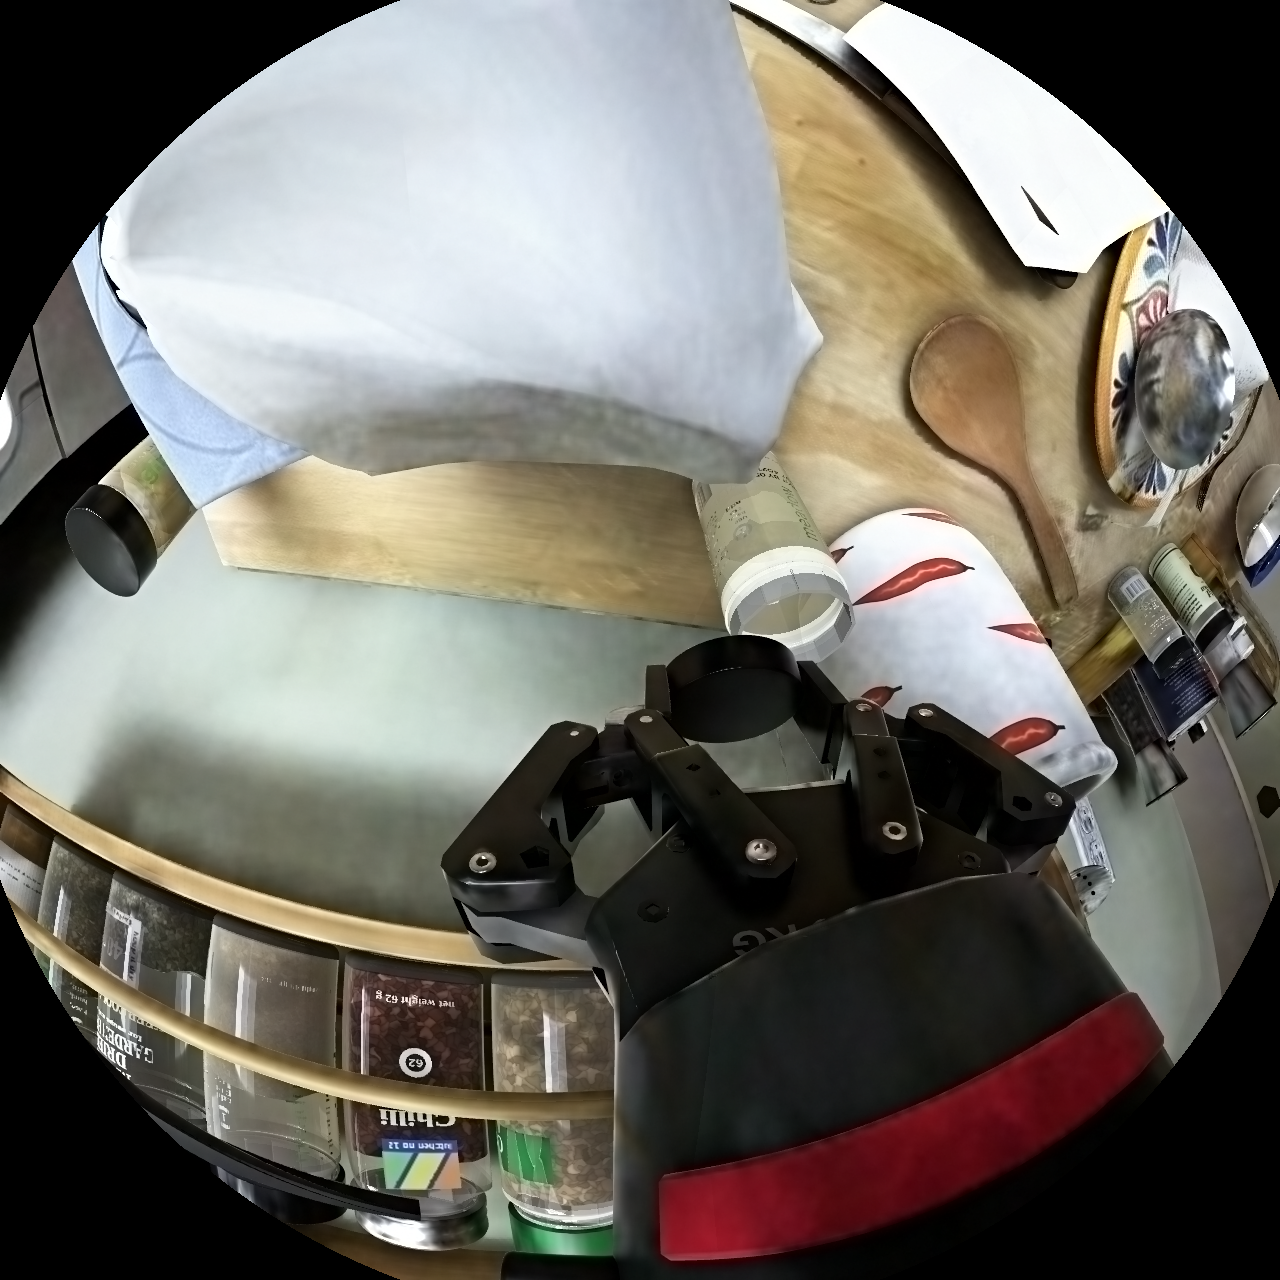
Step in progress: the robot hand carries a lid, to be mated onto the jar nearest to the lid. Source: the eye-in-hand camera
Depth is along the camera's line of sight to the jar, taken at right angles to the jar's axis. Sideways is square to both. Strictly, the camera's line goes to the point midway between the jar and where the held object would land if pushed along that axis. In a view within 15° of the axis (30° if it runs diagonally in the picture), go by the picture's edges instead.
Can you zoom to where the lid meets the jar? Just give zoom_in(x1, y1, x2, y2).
zoom_in(510, 440, 930, 860)
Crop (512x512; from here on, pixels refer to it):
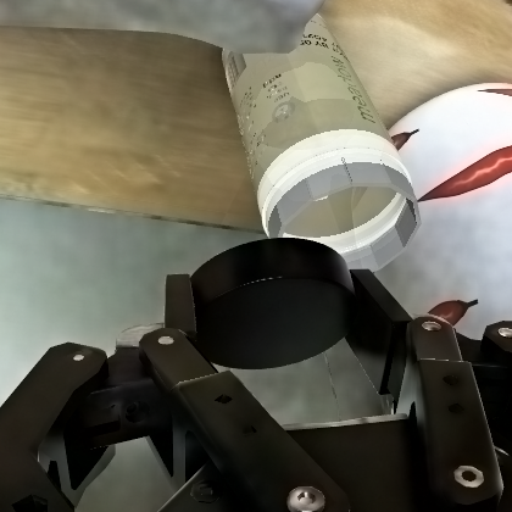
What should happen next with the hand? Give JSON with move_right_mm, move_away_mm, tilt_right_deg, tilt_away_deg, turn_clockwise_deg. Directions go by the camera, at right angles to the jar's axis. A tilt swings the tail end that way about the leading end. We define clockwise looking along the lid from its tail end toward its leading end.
{"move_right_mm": 27.5, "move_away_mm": -9.9, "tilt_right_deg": 1, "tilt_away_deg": 1, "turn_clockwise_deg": 0}
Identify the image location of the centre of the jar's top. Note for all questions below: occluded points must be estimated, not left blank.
(349, 237)
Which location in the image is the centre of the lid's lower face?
(267, 292)
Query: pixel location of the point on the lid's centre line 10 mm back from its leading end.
(272, 320)
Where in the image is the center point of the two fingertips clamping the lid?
(266, 298)
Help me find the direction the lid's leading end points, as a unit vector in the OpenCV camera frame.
[-0.04, -0.76, 0.65]
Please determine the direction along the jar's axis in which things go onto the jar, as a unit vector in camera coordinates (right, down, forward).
[-0.06, -0.77, 0.64]
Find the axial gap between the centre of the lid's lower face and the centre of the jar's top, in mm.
4.1
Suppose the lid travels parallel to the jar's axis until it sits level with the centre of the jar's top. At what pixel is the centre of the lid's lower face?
(264, 281)
